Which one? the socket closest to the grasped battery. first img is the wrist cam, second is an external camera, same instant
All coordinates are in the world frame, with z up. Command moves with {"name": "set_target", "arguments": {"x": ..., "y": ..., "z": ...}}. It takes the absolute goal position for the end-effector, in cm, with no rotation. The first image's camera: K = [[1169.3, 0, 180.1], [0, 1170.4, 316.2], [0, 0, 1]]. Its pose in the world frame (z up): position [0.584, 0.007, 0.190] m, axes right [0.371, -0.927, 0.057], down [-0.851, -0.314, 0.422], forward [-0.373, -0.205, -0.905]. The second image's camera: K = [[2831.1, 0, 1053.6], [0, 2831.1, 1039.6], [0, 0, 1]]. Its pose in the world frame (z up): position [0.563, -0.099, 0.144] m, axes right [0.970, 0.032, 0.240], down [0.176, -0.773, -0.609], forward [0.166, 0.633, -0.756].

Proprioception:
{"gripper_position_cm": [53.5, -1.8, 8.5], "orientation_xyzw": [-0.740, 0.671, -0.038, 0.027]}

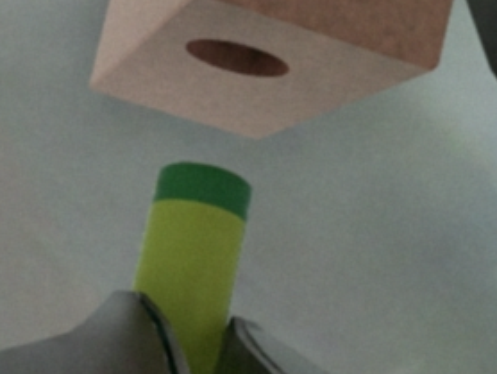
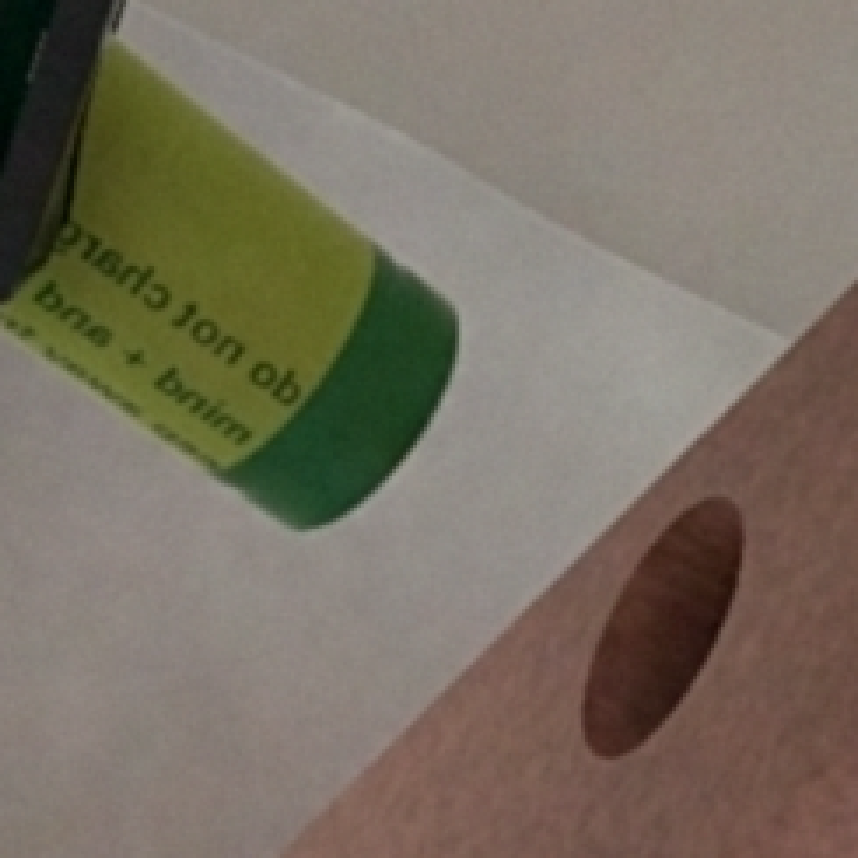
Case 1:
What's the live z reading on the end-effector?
8.5 cm
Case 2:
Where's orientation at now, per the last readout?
[-0.740, 0.671, -0.038, 0.027]
